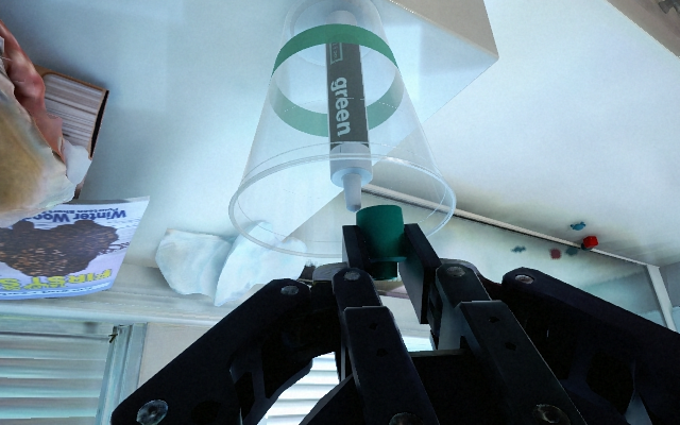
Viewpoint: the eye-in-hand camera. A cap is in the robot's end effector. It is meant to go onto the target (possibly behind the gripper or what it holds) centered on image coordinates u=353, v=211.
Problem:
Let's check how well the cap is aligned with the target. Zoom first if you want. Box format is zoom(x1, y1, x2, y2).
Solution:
zoom(320, 170, 450, 300)
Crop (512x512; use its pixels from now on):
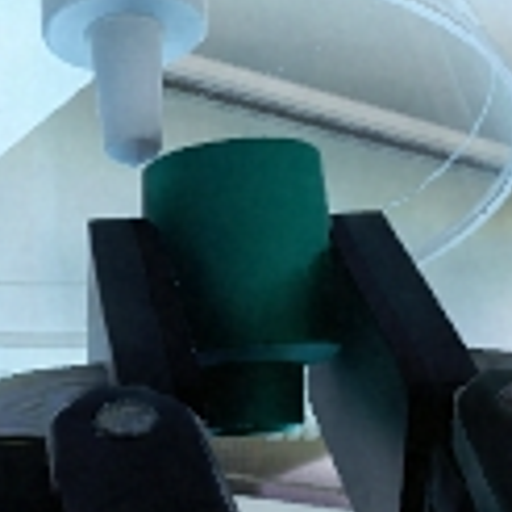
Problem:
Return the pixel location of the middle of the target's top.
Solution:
(133, 162)
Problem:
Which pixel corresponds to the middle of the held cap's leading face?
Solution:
(229, 159)
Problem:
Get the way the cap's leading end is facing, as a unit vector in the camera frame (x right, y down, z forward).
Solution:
[-0.05, -0.96, 0.27]
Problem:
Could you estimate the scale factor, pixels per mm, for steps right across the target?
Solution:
9.7
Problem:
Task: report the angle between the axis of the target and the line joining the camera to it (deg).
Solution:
63
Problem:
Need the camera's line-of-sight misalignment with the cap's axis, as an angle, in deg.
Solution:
74
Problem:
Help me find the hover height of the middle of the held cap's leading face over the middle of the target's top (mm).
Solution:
1
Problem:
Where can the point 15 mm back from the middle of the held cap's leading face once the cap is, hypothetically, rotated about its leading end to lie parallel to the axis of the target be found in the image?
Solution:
(242, 297)
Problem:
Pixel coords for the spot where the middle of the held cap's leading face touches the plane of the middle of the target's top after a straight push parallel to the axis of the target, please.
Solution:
(228, 146)
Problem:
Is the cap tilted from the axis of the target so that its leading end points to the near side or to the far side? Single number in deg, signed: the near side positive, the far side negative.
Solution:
11
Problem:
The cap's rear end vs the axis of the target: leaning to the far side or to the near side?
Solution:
Far side
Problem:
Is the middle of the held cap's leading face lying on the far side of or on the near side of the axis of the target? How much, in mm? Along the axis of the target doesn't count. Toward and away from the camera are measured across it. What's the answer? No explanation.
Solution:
2 mm to the near side
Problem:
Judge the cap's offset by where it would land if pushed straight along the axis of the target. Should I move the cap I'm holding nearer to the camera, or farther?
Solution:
I should move it farther.
